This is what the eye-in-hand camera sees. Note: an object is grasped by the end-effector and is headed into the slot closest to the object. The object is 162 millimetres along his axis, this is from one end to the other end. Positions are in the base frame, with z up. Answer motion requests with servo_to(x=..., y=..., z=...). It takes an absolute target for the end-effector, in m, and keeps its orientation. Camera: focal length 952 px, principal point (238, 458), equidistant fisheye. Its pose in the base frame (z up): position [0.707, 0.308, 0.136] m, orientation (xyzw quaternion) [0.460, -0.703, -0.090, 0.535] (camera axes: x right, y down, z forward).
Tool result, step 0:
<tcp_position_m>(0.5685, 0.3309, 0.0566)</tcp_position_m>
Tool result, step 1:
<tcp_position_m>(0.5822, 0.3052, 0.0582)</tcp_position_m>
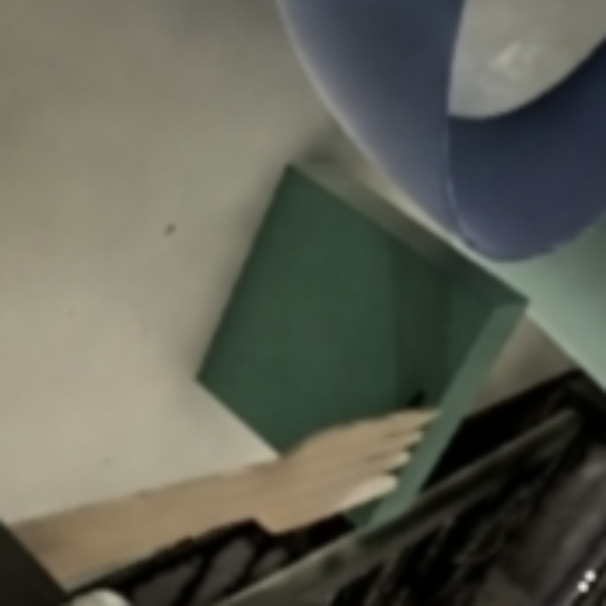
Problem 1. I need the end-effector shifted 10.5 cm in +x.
servo_to(x=0.6872, y=0.3052, z=0.0582)
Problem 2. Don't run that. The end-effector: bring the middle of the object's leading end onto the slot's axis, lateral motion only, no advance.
servo_to(x=0.5809, y=0.3059, z=0.0516)
